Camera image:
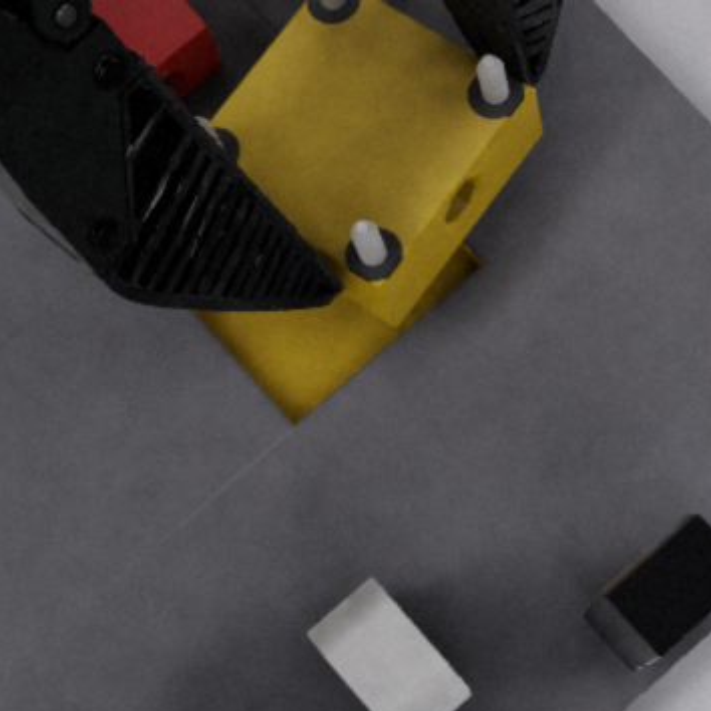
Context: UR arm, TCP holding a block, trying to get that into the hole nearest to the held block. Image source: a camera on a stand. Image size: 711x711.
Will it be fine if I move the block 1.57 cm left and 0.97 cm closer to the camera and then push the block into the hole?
No. Swing the block's top 4 deg right and 8 deg closer to the camera, pivoting on its leading end. Roll it 13 deg clockwise, as seen from its top. Then make that move, and push it straight in.
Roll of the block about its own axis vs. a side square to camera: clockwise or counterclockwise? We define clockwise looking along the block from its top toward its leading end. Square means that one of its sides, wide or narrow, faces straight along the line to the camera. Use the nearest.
counterclockwise
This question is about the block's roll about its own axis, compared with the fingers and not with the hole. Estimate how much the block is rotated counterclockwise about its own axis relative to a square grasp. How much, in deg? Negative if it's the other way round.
7
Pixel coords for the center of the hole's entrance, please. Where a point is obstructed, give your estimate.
[308, 252]
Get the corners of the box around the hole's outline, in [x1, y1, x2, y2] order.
[129, 82, 488, 428]
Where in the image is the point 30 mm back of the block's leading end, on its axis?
[340, 92]
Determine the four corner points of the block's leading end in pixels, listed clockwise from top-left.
[349, 23], [543, 137], [398, 331], [204, 206]
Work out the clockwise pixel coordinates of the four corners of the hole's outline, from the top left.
[129, 241], [322, 82], [488, 262], [293, 428]
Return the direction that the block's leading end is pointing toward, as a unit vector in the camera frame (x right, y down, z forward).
[0.12, 0.30, 0.95]
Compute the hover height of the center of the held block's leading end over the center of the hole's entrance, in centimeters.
0.54 cm
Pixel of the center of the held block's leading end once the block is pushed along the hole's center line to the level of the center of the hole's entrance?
[375, 182]
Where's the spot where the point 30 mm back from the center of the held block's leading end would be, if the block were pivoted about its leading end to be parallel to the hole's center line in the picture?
[360, 111]
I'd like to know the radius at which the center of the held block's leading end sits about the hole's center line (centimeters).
1.85 cm
